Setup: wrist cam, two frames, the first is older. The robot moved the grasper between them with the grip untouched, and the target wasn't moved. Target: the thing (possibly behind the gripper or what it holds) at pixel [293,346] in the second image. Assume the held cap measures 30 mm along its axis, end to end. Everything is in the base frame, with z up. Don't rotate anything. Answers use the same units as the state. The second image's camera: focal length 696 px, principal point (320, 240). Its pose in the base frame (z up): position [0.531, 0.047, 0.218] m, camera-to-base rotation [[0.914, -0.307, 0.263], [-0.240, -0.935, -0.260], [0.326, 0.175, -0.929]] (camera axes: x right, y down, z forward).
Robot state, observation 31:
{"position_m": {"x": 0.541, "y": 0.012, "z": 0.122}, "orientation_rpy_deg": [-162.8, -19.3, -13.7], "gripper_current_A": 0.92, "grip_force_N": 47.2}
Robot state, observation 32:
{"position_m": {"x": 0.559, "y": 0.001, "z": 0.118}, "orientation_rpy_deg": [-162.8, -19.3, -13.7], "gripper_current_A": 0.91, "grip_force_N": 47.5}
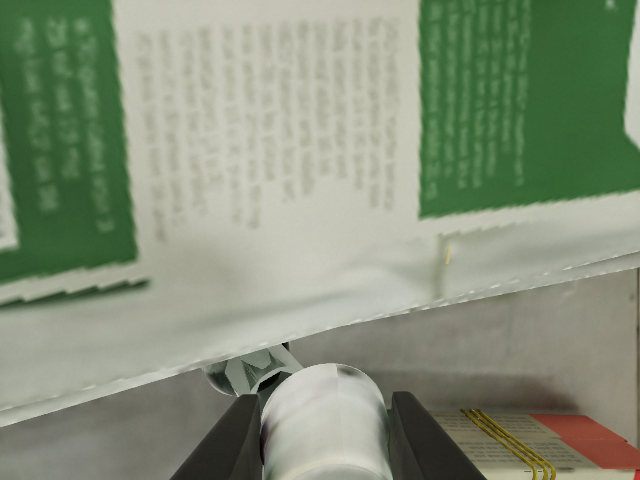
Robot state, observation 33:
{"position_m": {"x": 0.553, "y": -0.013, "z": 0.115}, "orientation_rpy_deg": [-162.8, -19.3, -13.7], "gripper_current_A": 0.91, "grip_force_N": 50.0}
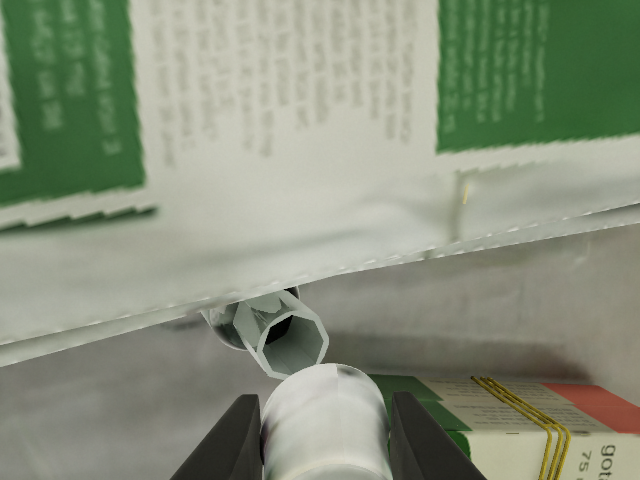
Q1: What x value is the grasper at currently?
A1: 0.553 m
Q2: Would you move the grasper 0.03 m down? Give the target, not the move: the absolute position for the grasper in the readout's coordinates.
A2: {"x": 0.553, "y": -0.013, "z": 0.085}
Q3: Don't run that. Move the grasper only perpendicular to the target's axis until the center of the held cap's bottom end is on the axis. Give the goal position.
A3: {"x": 0.559, "y": -0.014, "z": 0.115}
